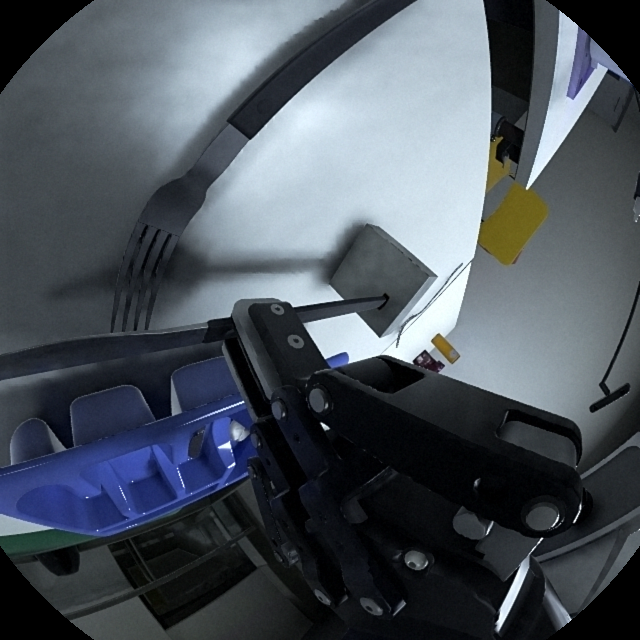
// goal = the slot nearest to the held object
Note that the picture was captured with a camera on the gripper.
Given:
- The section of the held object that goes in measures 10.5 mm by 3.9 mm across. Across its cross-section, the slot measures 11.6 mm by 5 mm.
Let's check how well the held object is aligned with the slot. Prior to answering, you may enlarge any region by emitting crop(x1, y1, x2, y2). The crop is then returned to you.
crop(310, 250, 410, 350)
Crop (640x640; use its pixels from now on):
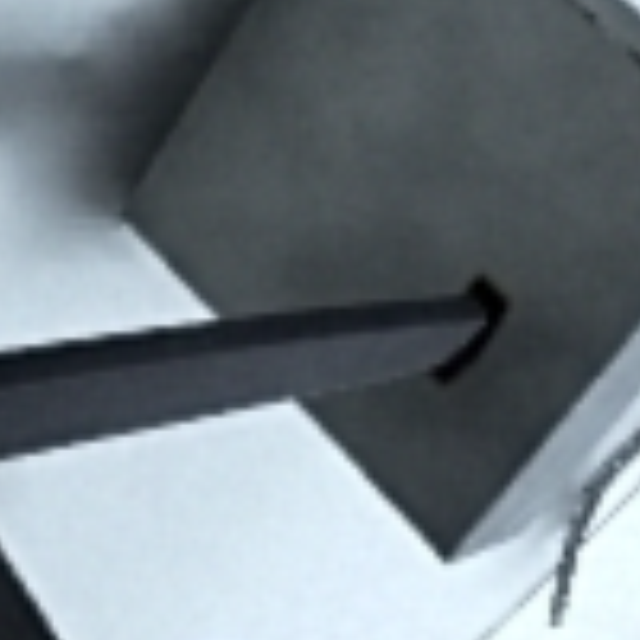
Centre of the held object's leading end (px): (454, 333)
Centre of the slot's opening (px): (463, 332)
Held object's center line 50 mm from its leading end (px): (104, 393)
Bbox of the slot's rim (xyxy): [418, 277, 507, 383]
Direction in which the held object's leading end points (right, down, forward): [0.71, -0.14, 0.69]
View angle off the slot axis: 29 degrees
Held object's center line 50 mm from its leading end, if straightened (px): (141, 391)
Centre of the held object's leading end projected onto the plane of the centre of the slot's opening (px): (459, 332)
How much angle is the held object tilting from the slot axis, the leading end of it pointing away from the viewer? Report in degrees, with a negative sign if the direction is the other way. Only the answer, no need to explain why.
-4
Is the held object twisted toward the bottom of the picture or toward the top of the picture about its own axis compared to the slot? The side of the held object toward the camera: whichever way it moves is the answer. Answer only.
Down
